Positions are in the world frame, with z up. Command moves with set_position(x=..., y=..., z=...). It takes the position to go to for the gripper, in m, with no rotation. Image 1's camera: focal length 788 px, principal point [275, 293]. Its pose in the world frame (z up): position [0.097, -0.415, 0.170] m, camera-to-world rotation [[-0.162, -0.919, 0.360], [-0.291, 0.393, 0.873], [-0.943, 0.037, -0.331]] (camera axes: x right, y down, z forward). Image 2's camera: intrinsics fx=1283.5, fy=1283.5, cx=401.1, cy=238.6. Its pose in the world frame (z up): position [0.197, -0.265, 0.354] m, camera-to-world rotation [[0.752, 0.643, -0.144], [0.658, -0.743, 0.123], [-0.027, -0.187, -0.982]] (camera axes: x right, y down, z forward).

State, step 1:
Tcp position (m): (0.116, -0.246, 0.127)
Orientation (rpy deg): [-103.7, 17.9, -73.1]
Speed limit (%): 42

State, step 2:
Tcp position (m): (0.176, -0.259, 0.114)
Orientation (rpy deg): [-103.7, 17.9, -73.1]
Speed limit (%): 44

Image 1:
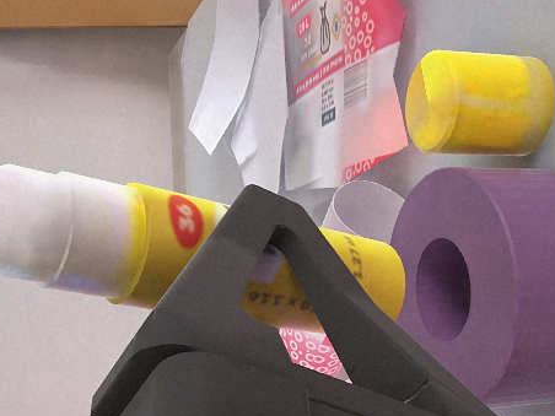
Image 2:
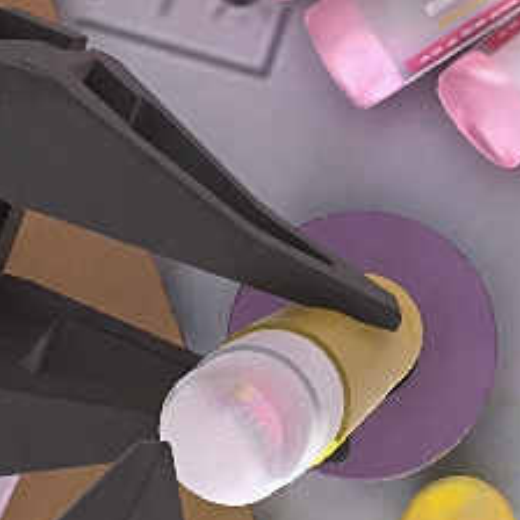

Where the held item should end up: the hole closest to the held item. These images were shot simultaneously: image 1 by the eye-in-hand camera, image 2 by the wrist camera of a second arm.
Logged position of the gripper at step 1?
(0.116, -0.246, 0.127)
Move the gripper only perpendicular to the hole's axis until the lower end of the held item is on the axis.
set_position(x=0.175, y=-0.261, z=0.114)
